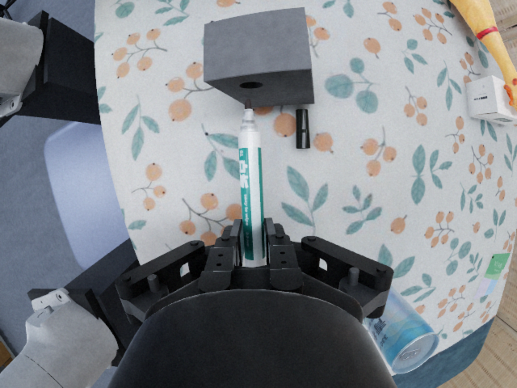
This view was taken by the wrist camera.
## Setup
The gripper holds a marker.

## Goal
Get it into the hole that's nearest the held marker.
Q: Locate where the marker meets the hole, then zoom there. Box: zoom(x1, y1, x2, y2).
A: zoom(180, 50, 310, 180)
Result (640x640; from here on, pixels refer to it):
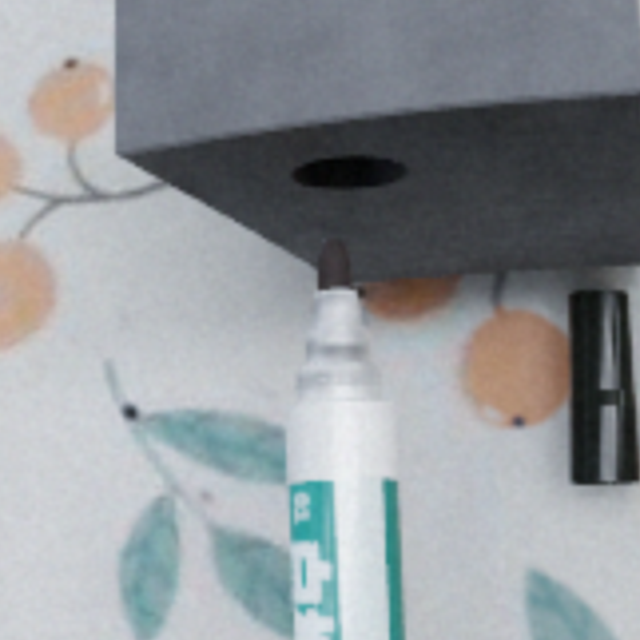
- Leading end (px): [333, 239]
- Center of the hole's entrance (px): [349, 173]
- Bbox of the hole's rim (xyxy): [291, 156, 408, 189]
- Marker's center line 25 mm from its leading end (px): [339, 401]
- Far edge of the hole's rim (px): [349, 189]
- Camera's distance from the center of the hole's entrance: 18.3 cm
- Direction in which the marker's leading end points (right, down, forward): [-0.04, -0.99, -0.13]

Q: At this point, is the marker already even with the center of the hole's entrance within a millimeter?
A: No
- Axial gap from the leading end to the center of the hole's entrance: 11 mm
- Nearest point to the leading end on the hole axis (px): [352, 242]

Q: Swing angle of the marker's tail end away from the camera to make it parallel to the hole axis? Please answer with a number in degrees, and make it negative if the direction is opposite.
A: +2

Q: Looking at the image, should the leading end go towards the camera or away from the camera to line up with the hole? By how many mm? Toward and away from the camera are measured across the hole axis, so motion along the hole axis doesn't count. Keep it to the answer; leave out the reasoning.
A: 3 mm away
